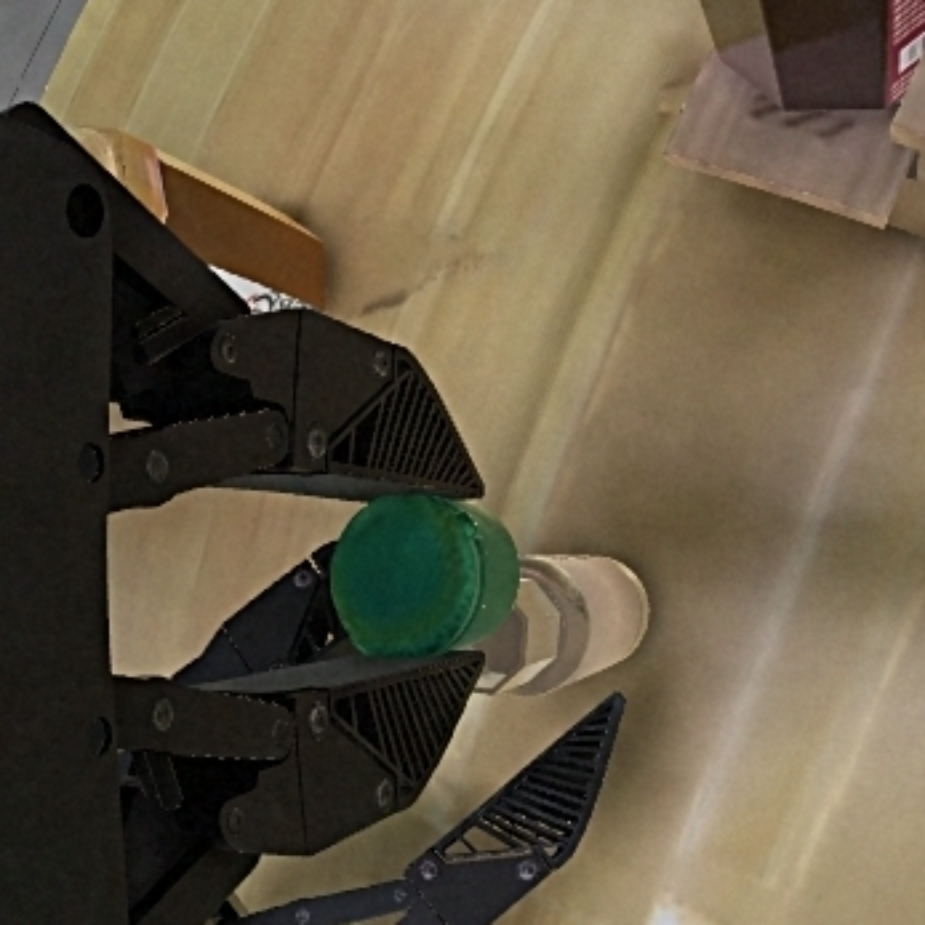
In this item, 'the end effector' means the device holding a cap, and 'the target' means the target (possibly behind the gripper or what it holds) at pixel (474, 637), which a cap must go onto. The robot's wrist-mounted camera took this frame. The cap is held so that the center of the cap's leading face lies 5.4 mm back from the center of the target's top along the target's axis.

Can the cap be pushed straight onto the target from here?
No. Shift the cap 14.8 mm down in the image. Then slide it straight on.
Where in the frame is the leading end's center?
(453, 574)
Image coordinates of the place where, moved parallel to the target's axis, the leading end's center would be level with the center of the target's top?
(463, 574)
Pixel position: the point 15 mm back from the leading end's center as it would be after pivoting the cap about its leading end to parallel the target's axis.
(423, 576)
